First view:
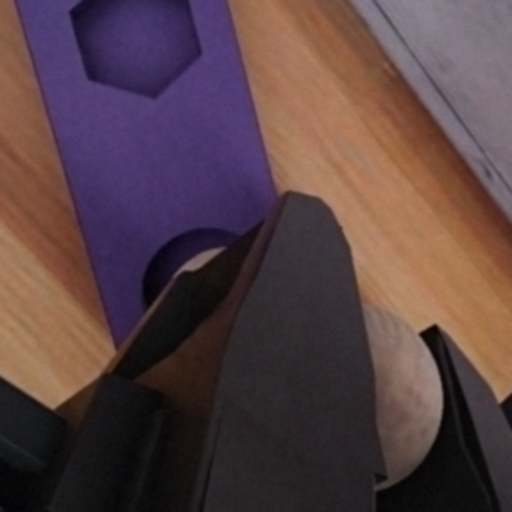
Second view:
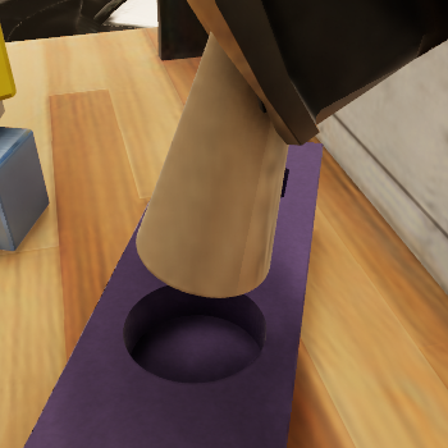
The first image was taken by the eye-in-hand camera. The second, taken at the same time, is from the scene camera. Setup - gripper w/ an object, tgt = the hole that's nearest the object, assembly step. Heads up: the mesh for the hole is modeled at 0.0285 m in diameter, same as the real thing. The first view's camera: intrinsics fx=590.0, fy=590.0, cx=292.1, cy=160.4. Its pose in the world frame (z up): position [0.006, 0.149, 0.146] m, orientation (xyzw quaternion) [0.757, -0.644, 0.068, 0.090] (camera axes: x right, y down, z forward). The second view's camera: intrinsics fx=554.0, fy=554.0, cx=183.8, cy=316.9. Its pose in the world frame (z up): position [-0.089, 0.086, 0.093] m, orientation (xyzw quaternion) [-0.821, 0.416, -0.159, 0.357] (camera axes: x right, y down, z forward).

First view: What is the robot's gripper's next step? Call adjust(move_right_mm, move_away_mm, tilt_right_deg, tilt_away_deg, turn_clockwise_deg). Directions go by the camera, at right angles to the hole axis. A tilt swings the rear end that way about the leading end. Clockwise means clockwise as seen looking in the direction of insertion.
adjust(-1.8, 0.7, -12, 1, 0)
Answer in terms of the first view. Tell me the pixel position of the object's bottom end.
(222, 309)
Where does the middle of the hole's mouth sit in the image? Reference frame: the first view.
(206, 291)
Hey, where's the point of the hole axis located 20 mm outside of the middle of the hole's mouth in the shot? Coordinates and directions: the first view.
(215, 319)
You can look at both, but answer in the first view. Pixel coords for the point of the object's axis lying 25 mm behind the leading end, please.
(270, 340)
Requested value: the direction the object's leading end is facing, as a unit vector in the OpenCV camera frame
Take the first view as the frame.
[-0.41, 0.04, 0.91]
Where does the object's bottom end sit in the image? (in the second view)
(202, 253)
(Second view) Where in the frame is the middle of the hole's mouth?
(194, 327)
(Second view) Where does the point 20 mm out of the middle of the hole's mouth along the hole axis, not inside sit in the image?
(191, 246)
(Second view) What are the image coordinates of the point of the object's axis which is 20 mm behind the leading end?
(229, 150)
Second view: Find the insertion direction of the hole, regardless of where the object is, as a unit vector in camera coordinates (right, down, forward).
[0.04, 0.72, 0.69]
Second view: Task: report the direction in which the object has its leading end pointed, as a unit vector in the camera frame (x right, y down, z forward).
[-0.18, 0.70, 0.70]
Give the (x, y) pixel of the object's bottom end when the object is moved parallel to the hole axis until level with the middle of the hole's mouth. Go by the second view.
(204, 325)
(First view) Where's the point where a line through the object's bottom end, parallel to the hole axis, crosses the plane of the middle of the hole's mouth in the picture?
(213, 285)
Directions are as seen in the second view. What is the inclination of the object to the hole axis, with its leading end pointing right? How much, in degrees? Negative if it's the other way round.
-12.4
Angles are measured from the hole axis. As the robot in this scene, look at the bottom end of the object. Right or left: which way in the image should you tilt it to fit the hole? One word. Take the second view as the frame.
right
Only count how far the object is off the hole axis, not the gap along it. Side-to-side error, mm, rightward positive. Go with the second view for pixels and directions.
1.9 mm
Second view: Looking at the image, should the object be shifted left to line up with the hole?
Yes
